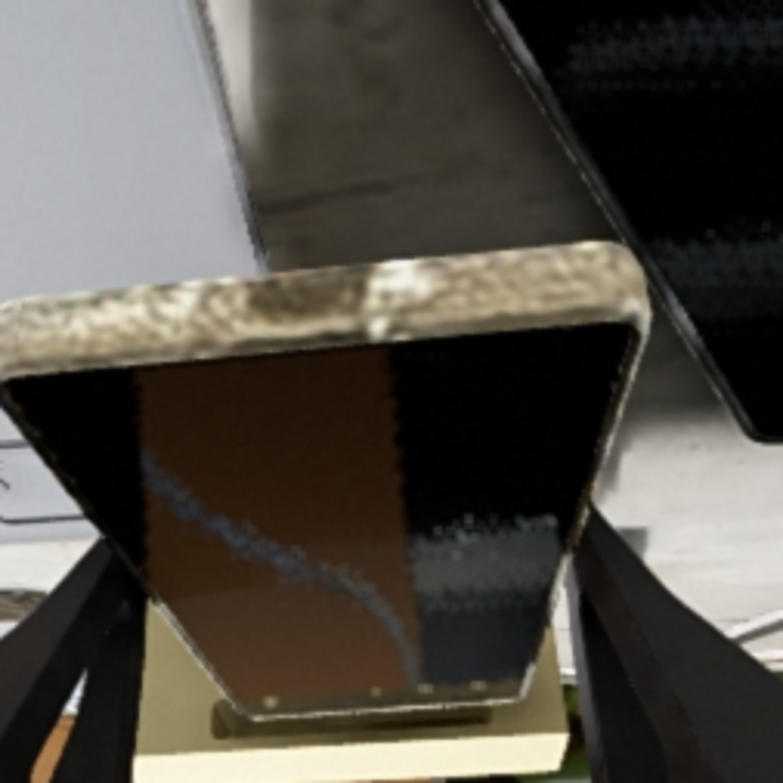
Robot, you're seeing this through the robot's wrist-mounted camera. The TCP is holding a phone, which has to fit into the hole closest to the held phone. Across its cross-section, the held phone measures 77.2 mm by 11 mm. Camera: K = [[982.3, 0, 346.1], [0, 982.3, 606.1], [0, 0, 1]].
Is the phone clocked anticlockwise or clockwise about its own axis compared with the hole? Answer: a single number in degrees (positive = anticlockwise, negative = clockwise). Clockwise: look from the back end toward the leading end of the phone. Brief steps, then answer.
Across its leading end, its midline runs from (248, 702) to (517, 684)
Matched to the hole, that would run from (248, 701) to (517, 685)
So it's rolled about 1° anticlockwise
So: 1

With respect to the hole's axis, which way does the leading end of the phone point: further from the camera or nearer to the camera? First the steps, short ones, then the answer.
If it were straight, the phone would be seen about 23° from end-on
It's seen about 15° from end-on
Its back end leans 23 - 15 = 8° nearer to the camera, so its leading end points further from the camera
So: further

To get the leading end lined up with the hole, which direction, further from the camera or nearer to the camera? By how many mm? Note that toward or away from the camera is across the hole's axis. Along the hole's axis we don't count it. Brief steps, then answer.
Leading end at (381, 693), hole at (350, 711)
Gap along the axis ≈ 8.1 mm
Pushed straight in, it lands at (383, 705)
Its miss has a component of 0.1 px further from the camera
Scale that way ≈ 3.33 px/mm
Offset = 0.1 / 3.33 = 0.0 mm
So: 0.0 mm

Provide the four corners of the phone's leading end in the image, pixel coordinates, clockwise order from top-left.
(248, 684), (514, 665), (519, 703), (248, 721)

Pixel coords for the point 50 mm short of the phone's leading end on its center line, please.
(370, 635)

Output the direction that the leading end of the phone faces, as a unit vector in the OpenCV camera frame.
[0.08, 0.34, 0.94]

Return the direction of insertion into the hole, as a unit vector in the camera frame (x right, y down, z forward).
[0.09, 0.47, 0.88]

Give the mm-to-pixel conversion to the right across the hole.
3.6
